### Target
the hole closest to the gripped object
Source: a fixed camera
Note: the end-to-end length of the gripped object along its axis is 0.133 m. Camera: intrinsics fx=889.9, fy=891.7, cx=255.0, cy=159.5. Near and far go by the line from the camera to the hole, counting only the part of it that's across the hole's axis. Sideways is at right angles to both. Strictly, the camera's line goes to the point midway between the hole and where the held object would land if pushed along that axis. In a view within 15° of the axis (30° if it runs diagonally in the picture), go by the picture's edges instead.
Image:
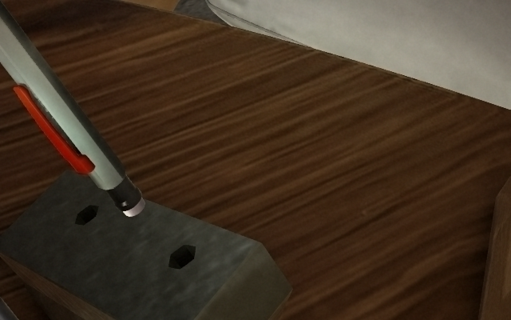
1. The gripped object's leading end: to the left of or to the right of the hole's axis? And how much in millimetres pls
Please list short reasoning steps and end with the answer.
Leading end at [135, 208], hole at [182, 256]
Gap along the axis ≈ 20.9 mm
Pushed straight in, it lands at [173, 257]
Its miss has a component of 7.1 px to the left
Scale that way ≈ 3.53 px/mm
Offset = 7.1 / 3.53 = 2.0 mm
Answer: 2.0 mm left

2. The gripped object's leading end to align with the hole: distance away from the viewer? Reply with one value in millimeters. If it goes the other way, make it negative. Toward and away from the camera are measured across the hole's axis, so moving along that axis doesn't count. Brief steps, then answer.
Leading end at [135, 208], hole at [182, 256]
Gap along the axis ≈ 20.9 mm
Pushed straight in, it lands at [173, 257]
Its miss has a component of 4.5 px away from the viewer
Scale that way ≈ 2.06 px/mm
Offset = 4.5 / 2.06 = 2.2 mm
Answer: -2.2
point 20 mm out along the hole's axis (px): [145, 209]
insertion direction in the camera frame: [0.45, 0.70, 0.56]
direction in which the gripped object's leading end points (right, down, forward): [0.44, 0.70, 0.56]
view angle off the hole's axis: 54 degrees
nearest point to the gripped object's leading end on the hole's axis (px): [144, 207]
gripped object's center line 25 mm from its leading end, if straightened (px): [85, 144]
